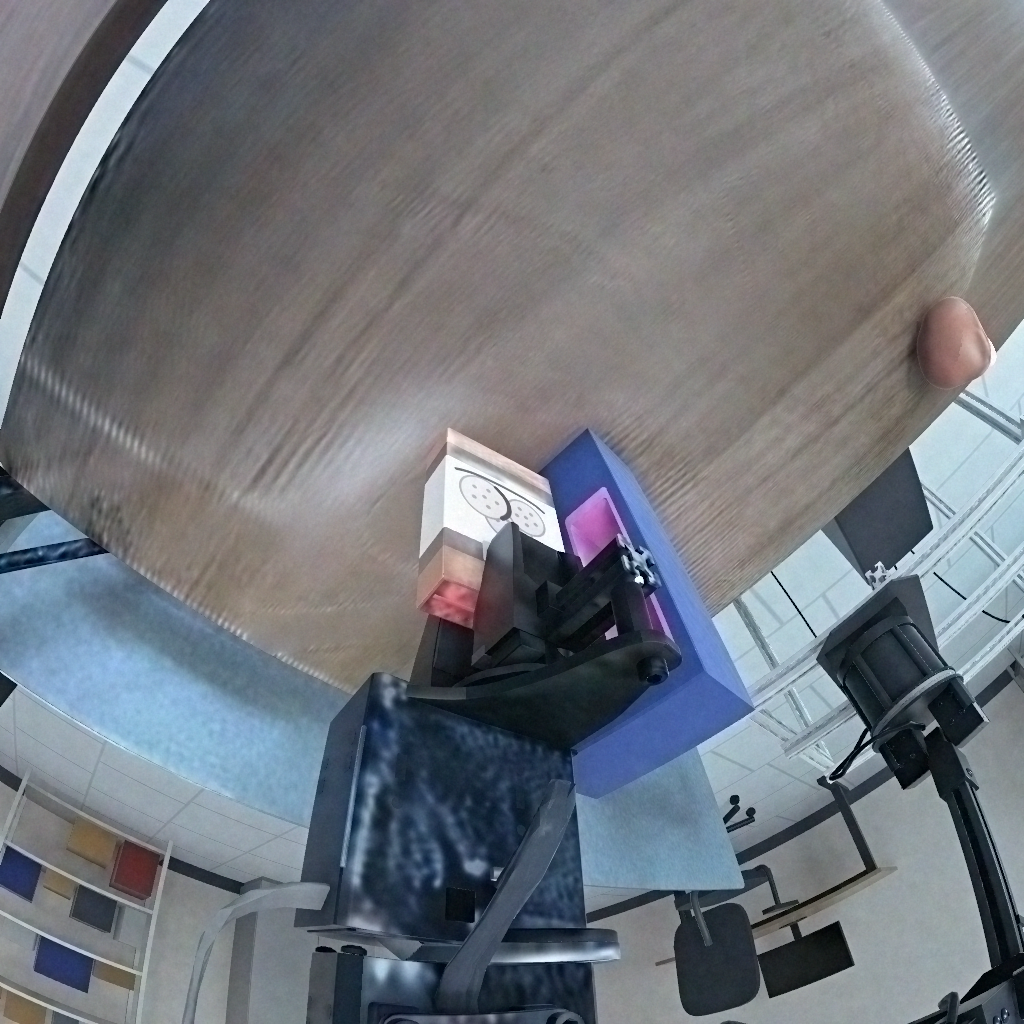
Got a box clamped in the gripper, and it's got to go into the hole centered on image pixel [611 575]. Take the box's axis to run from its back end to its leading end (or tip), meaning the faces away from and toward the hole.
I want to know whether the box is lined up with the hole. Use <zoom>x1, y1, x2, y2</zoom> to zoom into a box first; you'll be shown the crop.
<zoom>370, 460, 740, 830</zoom>
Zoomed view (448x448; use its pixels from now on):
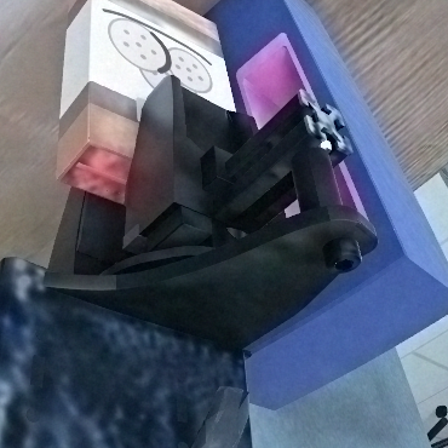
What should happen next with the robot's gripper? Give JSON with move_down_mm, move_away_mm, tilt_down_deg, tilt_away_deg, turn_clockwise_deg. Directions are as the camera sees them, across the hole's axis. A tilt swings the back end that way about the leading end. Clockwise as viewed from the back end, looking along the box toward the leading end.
{"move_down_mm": -7.9, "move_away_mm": -14.8, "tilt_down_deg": -11, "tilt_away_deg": -1, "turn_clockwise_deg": -5}
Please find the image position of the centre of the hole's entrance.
(292, 139)
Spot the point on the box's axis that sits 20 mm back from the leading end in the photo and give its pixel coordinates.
(160, 90)
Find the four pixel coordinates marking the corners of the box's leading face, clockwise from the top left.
(216, 21), (258, 205), (218, 238), (188, 53)
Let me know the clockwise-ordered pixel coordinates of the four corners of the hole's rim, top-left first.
(241, 80), (285, 43), (363, 224), (298, 268)
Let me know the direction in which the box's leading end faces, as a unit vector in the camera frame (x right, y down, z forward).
[0.82, 0.39, 0.42]
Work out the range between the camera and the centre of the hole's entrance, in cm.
17.8 cm
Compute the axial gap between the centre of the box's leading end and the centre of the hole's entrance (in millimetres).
15.2
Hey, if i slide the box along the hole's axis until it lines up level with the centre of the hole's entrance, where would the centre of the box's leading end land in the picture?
(251, 142)
